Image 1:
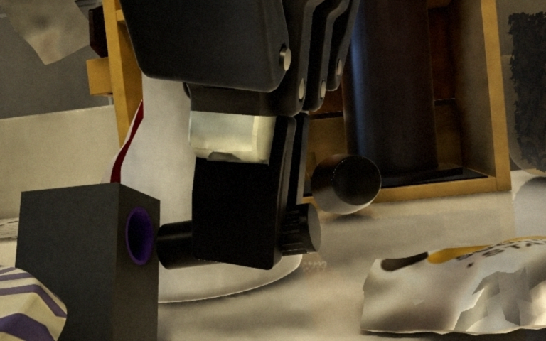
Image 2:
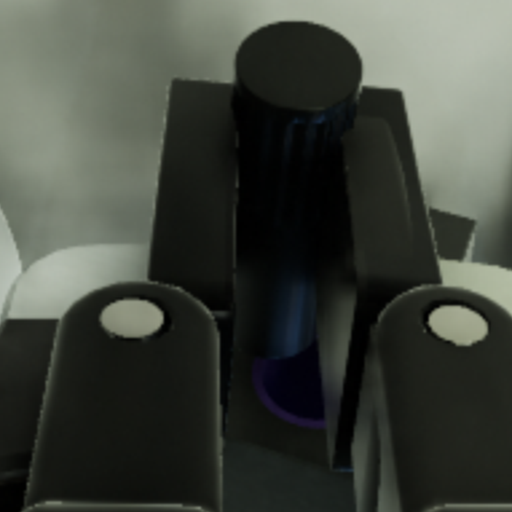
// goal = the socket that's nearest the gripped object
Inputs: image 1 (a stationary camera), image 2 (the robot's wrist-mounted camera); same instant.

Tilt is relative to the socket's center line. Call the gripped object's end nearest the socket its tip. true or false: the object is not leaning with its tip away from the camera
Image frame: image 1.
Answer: false

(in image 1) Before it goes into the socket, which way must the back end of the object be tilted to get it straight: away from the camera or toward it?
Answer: The back end must be tilted 4° away from the camera.

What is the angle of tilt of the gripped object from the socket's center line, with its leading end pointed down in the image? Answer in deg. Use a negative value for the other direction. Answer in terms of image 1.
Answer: 3

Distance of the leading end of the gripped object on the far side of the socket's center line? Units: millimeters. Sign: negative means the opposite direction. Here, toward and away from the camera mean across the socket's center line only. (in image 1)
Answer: 6.5
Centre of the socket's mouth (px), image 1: (140, 235)
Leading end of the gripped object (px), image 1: (167, 246)
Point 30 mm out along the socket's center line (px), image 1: (247, 227)
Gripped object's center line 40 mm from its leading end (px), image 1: (307, 228)
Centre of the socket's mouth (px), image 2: (317, 371)
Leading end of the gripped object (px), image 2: (270, 314)
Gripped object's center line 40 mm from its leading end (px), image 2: (297, 77)
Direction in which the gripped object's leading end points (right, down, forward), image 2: [-0.11, 0.73, 0.68]
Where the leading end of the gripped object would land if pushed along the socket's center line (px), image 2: (270, 339)
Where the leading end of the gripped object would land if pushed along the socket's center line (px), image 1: (152, 247)

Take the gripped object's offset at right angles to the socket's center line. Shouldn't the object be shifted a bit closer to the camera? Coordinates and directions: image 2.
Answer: Yes

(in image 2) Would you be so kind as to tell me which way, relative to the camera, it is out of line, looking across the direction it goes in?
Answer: Away from the camera
